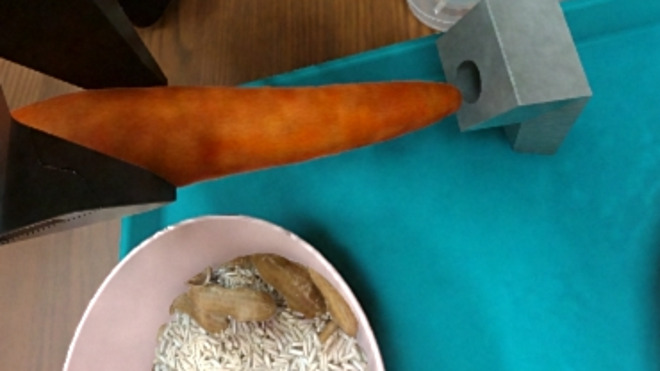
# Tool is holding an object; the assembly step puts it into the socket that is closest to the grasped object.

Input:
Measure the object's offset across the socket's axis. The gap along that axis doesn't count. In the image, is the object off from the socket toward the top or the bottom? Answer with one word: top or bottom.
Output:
bottom

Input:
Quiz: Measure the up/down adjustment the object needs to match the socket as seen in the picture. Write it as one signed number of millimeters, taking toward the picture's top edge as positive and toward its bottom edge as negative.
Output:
+4.6 mm

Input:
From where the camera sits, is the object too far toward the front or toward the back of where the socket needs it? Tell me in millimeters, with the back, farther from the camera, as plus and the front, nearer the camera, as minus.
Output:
+2.8 mm
